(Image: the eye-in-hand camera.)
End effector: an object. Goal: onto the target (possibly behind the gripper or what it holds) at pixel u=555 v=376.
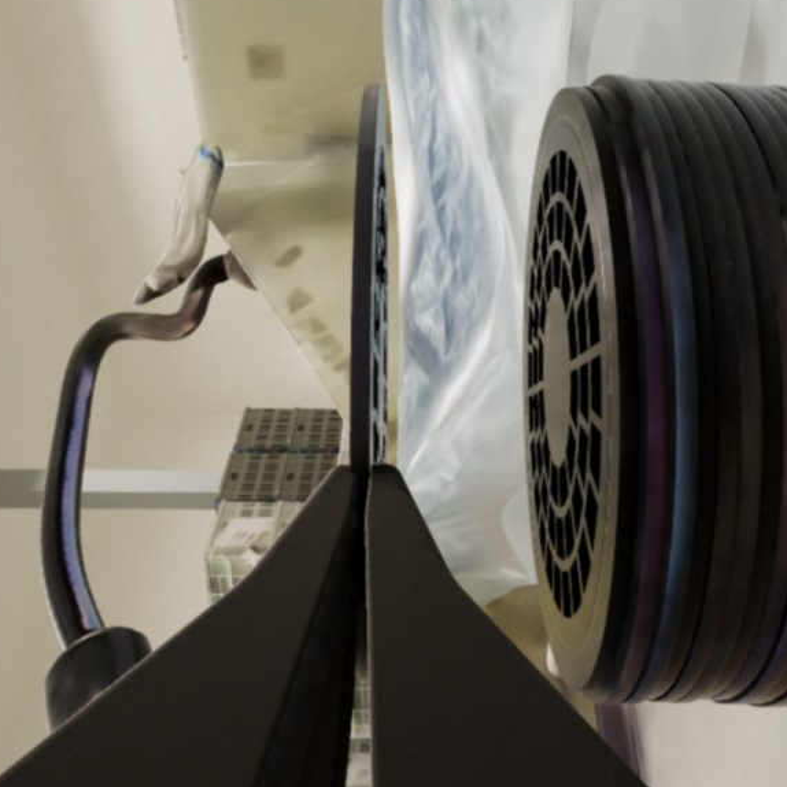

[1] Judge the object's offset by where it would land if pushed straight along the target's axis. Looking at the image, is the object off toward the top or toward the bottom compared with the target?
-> It's off toward the top of the image.
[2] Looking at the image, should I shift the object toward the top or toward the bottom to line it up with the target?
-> Shift it toward the bottom of the image.
